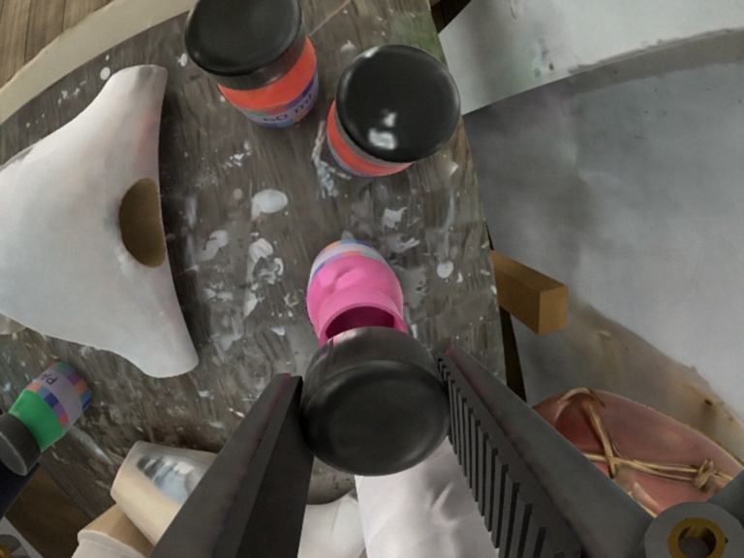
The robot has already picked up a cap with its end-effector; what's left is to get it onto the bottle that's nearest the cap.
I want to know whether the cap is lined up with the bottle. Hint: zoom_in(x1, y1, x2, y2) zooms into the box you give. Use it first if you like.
zoom_in(270, 250, 490, 470)
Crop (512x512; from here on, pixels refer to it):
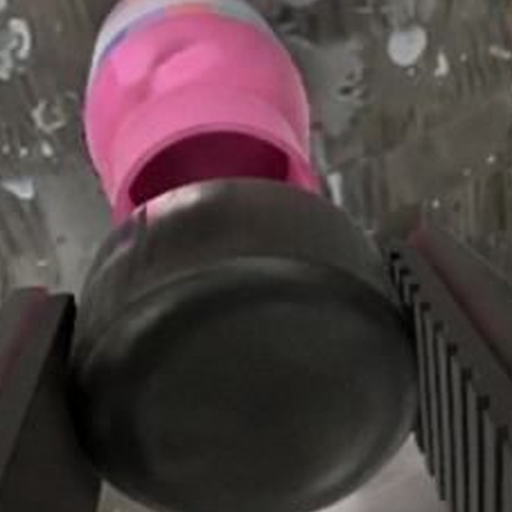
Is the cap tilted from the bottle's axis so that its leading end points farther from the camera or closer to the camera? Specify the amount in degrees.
0°
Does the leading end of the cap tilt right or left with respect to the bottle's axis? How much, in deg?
right, 3°
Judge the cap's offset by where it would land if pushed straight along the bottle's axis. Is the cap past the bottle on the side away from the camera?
Yes
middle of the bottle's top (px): [219, 221]
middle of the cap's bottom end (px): [236, 317]
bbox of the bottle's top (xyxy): [113, 122, 321, 309]
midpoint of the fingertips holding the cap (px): [241, 352]
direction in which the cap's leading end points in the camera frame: [-0.07, -0.28, 0.96]
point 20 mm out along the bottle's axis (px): [237, 301]
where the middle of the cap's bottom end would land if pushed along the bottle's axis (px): [219, 241]
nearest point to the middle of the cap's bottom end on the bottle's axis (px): [235, 294]
